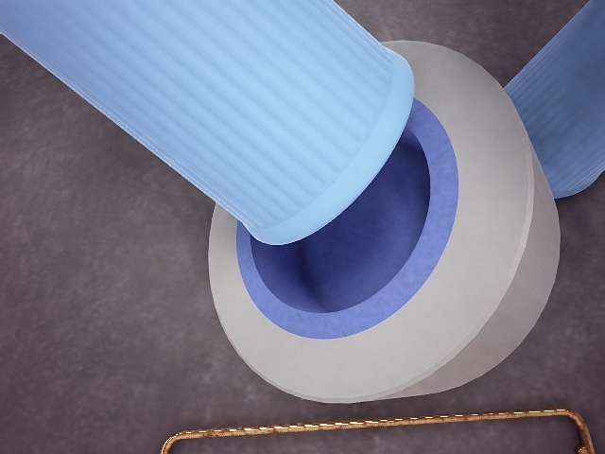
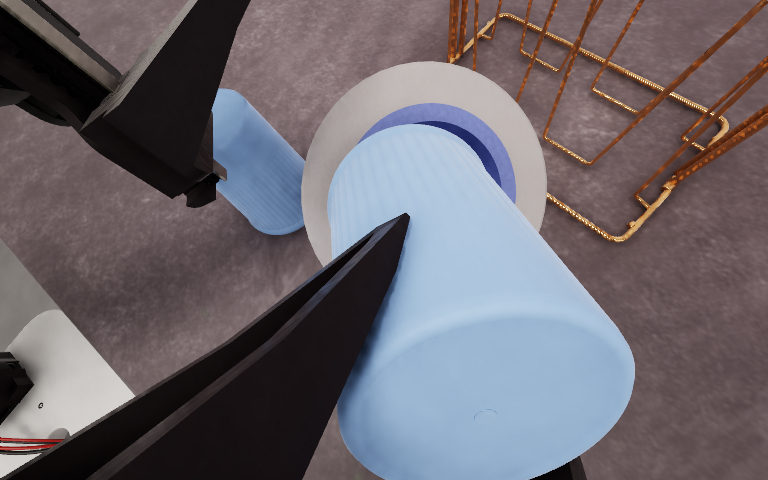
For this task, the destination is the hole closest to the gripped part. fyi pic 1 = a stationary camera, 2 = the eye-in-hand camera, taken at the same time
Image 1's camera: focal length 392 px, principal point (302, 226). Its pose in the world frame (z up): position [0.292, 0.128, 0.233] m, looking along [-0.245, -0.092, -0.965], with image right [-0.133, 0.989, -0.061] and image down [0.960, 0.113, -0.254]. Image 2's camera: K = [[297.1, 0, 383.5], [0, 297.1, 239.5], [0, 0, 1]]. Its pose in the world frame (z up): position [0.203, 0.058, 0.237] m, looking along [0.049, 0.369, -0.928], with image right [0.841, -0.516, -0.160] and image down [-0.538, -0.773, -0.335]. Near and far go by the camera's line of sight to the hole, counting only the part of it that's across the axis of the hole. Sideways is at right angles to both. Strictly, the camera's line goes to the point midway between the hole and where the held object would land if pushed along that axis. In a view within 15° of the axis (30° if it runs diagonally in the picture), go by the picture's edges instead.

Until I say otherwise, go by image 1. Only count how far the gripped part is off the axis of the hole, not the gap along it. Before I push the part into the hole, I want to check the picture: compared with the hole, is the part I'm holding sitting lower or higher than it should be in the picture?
higher

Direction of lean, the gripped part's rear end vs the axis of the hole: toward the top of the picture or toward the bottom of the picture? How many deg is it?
5° up

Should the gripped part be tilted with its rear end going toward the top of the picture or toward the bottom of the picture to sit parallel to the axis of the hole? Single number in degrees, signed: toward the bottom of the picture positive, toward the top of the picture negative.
5

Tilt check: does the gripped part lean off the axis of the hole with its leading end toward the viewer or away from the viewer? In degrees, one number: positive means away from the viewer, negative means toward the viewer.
-18
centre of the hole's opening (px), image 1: (325, 205)
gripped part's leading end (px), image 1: (319, 147)
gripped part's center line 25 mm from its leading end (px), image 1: (267, 103)
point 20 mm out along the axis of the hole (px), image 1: (293, 186)
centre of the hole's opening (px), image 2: (432, 199)
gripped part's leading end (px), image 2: (409, 209)
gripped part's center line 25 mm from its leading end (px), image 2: (417, 231)
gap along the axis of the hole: 14.4 mm
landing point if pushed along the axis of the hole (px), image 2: (402, 208)
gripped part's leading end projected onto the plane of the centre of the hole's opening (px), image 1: (341, 163)
